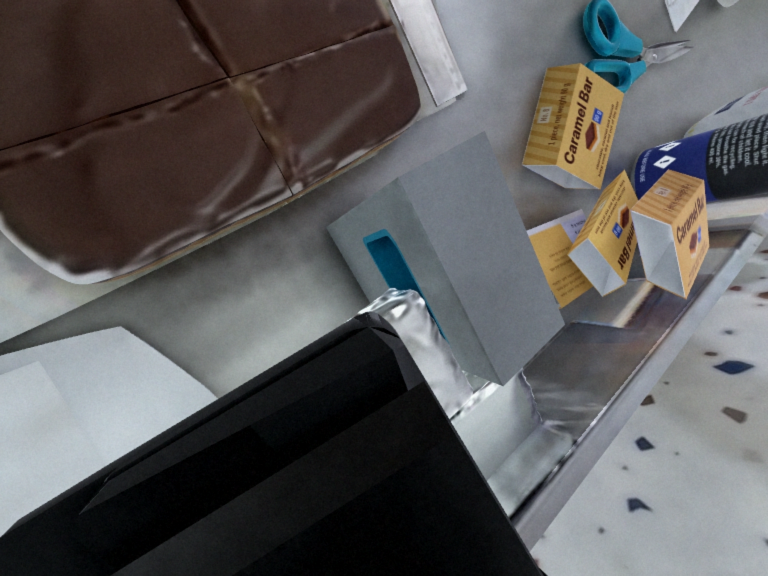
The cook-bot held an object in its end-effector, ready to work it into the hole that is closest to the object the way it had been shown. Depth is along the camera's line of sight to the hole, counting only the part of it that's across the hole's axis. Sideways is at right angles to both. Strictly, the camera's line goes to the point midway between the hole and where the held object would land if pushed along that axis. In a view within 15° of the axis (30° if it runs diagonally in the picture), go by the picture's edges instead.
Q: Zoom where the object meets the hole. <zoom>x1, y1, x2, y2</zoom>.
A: <zoom>270, 100, 640, 470</zoom>
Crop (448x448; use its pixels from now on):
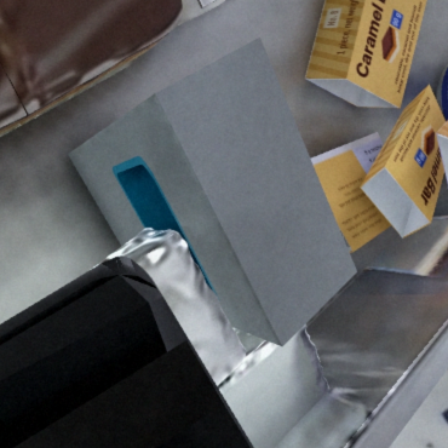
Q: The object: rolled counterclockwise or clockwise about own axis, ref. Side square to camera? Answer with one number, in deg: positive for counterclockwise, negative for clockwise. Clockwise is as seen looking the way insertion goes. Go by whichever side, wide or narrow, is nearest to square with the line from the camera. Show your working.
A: Across its leading end, its midline runs from (166, 226) to (231, 342)
Square to the camera, that would run from (154, 232) to (251, 348)
So it's rolled about 30° clockwise
Final answer: -30
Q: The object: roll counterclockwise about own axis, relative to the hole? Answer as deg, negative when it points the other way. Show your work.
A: Across its leading end, its midline runs from (166, 226) to (231, 342)
Matched to the hole, that would run from (165, 226) to (232, 343)
So it's rolled about 1° clockwise
Final answer: -1
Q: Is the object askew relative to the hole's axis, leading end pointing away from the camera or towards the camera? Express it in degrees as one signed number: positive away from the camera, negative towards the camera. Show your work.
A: If it were straight, the object would be seen about 68° from end-on
It's seen about 70° from end-on
Its back end leans 70 - 68 = 2° away from the camera, so its leading end points towards the camera
Final answer: -2
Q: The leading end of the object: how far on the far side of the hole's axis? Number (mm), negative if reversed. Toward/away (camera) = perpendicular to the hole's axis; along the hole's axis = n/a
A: -7.5
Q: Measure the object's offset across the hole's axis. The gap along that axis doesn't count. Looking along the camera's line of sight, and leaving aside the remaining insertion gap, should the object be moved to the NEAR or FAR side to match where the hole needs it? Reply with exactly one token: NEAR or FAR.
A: FAR
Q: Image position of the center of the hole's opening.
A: (163, 232)
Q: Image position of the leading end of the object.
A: (200, 287)
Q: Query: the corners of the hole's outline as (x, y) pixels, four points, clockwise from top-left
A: (114, 173), (145, 162), (217, 298), (178, 286)
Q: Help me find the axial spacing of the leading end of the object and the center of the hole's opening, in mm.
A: 5.0
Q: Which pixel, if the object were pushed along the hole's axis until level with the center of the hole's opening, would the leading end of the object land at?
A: (210, 279)
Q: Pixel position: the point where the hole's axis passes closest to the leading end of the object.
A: (154, 239)
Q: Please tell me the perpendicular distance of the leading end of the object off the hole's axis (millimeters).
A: 26.1
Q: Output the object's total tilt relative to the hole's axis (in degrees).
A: 2
